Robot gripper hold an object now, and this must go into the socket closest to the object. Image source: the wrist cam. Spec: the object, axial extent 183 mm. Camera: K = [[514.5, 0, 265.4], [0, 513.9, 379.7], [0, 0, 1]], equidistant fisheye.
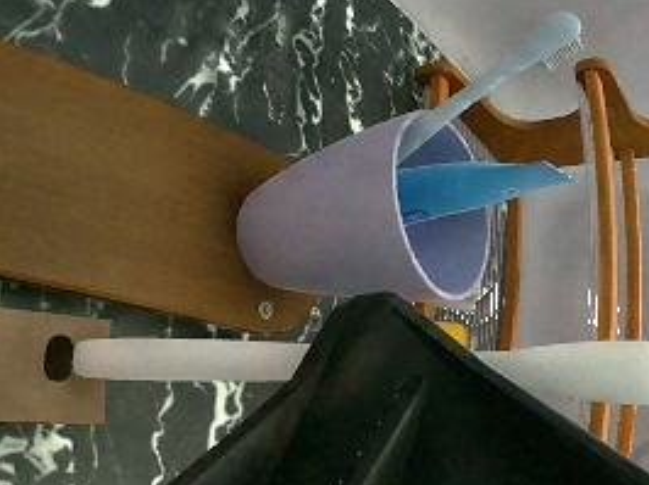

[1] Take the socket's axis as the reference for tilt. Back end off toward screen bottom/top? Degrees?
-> Toward screen top, 2°
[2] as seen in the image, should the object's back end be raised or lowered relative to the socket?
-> it should be lowered.
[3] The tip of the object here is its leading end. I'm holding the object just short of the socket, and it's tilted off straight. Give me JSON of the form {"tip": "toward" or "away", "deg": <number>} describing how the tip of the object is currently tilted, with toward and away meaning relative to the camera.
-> {"tip": "toward", "deg": 12}
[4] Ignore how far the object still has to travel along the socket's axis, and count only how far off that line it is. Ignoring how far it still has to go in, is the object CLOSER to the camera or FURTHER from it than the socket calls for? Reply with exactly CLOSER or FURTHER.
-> FURTHER
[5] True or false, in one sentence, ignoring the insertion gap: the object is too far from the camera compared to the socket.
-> True, it is too far from the camera.
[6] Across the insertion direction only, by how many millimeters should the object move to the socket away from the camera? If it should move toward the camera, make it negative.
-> -7 mm
